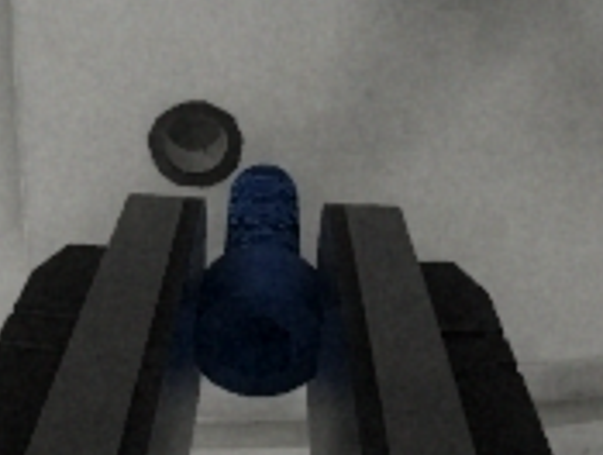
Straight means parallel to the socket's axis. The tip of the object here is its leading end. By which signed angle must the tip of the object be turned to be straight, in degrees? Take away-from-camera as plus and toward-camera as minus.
+6°
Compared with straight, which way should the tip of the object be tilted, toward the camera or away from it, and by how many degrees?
Away from the camera, 6°
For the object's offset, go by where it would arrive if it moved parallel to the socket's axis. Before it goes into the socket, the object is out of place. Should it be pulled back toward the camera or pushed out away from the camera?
Pulled back
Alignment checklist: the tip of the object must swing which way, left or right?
left
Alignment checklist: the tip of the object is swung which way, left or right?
right
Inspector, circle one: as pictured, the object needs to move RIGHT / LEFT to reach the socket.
Left
